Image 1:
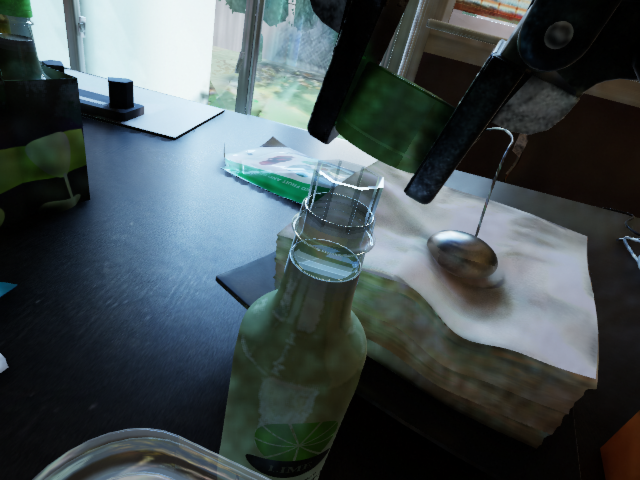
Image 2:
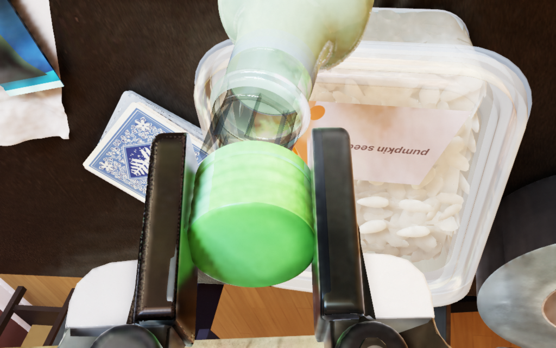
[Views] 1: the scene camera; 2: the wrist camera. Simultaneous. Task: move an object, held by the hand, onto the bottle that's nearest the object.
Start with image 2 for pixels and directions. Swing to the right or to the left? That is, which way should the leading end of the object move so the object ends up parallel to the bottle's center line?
right
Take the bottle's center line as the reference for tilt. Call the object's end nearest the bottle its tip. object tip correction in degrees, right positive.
9
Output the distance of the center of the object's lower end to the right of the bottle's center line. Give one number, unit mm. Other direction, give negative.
4.0
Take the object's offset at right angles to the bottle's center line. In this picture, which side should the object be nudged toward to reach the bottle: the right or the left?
It should be nudged toward the left.
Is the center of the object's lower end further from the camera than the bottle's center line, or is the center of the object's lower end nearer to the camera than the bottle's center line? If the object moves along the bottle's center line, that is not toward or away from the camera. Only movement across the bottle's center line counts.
nearer
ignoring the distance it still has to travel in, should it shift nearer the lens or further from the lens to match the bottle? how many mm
further from the lens, 3.9 mm
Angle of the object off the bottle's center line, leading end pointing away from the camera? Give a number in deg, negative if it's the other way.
10
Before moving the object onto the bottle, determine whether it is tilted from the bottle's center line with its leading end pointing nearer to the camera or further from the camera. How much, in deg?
10 degrees further
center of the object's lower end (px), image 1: (377, 148)
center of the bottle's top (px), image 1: (350, 173)
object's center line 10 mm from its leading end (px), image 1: (396, 113)
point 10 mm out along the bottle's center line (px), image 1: (359, 138)
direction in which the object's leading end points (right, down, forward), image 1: [-0.43, 0.79, 0.44]
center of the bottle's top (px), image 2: (242, 163)
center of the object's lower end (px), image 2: (254, 185)
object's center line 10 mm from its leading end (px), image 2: (252, 220)
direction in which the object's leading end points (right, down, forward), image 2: [0.00, -0.67, 0.74]
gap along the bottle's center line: 8.1 mm
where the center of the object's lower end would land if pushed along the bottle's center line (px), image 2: (262, 158)
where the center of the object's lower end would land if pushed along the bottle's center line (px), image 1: (368, 176)
